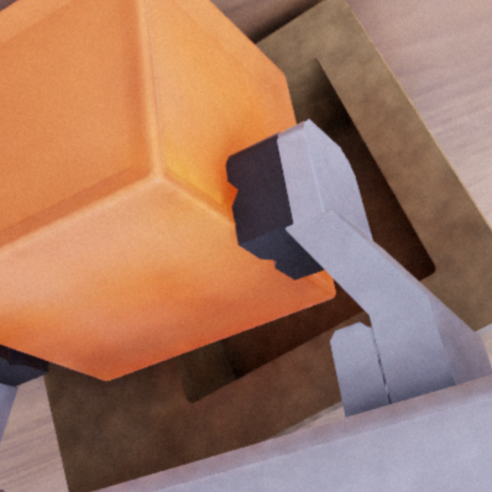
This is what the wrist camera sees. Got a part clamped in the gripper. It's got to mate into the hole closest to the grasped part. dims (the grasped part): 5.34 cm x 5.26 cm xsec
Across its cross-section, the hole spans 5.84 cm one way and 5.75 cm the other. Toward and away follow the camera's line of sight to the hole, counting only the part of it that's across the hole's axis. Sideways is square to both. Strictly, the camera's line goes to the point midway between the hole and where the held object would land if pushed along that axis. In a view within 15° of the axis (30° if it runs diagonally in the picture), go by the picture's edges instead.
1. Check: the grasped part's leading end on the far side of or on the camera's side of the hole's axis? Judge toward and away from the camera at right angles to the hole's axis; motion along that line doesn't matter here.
far side
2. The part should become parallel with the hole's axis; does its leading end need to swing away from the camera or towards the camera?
away
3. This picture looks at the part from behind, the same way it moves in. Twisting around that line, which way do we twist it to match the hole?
Counterclockwise.
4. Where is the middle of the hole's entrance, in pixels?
[256, 220]
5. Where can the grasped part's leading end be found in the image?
[199, 223]
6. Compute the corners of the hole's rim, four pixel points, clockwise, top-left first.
[116, 182], [315, 56], [438, 271], [188, 405]
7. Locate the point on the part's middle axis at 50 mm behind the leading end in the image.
[33, 117]
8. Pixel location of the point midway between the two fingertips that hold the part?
[125, 218]
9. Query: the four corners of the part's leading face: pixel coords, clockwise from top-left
[97, 168], [286, 73], [339, 298], [106, 383]
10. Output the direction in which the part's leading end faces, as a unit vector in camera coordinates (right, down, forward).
[0.56, 0.46, 0.68]
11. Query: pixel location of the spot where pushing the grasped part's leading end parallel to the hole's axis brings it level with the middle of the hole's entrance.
[225, 239]
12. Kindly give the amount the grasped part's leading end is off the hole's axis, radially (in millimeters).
8.1 mm
